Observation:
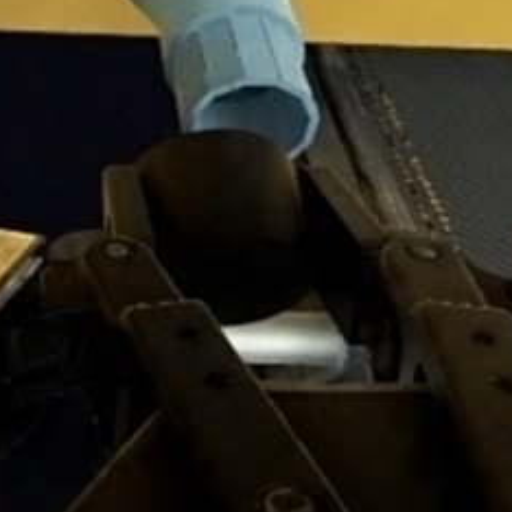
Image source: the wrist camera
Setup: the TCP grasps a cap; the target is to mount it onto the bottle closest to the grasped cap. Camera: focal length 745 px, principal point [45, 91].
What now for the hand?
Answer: Tilt the cap's tail end 4.1° toward the viewer, pivoting on its leading end. Move the cap 11.8 mm to the right and 1.3 mm toward the viewer. Then slide it straight on.
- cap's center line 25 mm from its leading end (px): [226, 277]
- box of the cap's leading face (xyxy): [128, 128, 293, 228]
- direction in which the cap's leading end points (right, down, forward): [0.02, -0.70, 0.71]
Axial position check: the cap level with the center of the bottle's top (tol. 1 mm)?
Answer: no
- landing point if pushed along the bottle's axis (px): [202, 142]
